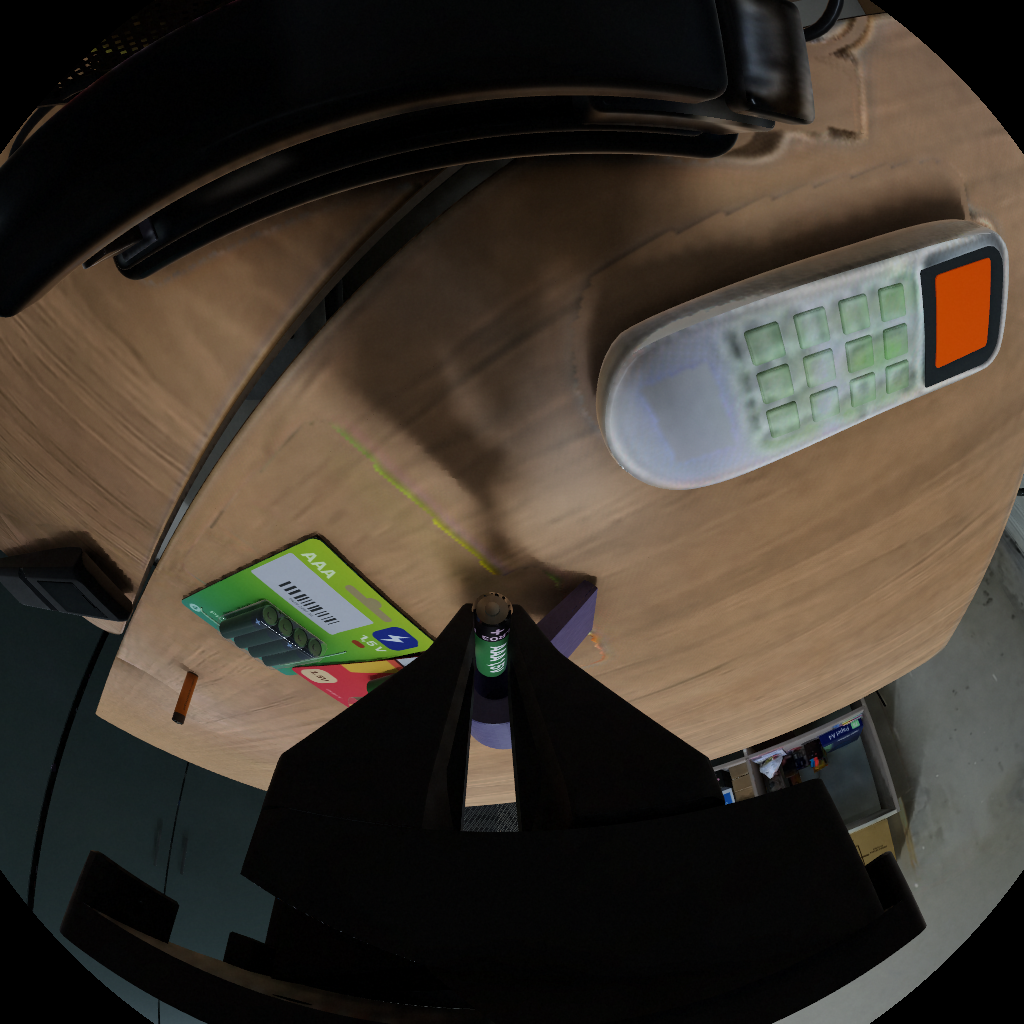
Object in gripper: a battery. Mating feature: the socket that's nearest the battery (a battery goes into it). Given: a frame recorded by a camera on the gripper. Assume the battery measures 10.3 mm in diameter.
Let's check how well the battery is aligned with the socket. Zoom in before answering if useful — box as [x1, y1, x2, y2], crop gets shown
[400, 590, 560, 750]
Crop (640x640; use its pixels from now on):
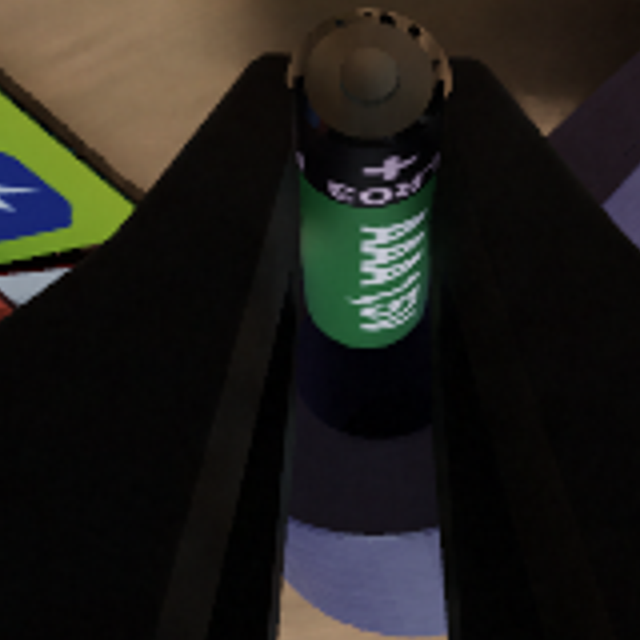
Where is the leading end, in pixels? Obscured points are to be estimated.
[366, 292]
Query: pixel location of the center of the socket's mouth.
[381, 356]
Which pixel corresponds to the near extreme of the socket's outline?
[403, 436]
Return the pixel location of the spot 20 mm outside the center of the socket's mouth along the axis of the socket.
[352, 252]
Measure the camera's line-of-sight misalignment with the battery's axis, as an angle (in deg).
18
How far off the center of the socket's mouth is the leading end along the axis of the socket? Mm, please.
7.7 mm
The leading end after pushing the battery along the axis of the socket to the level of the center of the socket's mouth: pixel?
[376, 330]
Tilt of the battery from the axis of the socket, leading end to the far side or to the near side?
Far side
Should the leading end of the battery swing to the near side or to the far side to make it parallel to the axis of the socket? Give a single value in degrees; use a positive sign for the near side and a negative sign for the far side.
10
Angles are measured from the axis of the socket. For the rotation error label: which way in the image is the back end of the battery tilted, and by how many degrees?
Right, 5°
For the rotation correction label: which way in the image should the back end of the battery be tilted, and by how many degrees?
Left, 5°
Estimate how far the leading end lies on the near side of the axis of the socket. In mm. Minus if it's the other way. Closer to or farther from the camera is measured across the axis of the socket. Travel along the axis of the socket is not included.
-2.6
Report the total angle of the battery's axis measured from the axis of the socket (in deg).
11
